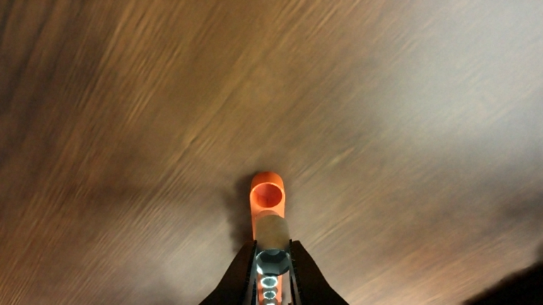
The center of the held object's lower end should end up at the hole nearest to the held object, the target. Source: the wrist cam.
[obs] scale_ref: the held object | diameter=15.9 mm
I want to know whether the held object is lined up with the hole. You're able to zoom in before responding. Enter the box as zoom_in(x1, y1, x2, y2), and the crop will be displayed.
zoom_in(200, 140, 340, 280)
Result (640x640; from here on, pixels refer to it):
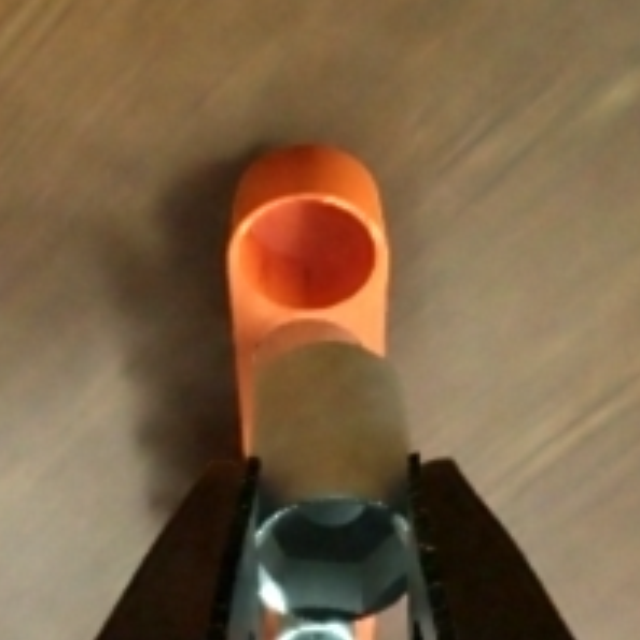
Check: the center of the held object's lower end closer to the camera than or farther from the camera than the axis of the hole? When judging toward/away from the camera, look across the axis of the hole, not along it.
farther
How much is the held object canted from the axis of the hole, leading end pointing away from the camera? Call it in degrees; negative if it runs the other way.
+5
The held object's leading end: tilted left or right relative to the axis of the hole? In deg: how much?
0 degrees
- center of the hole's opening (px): (307, 256)
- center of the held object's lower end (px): (329, 400)
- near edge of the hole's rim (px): (305, 199)
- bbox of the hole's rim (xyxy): [238, 201, 374, 310]
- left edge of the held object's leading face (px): (253, 402)
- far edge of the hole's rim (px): (308, 310)
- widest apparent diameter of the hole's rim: 136 px
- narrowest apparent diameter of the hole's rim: 109 px
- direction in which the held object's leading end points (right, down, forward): [-0.02, -0.37, 0.93]
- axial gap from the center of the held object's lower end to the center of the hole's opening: 18 mm
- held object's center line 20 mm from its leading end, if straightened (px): (335, 570)
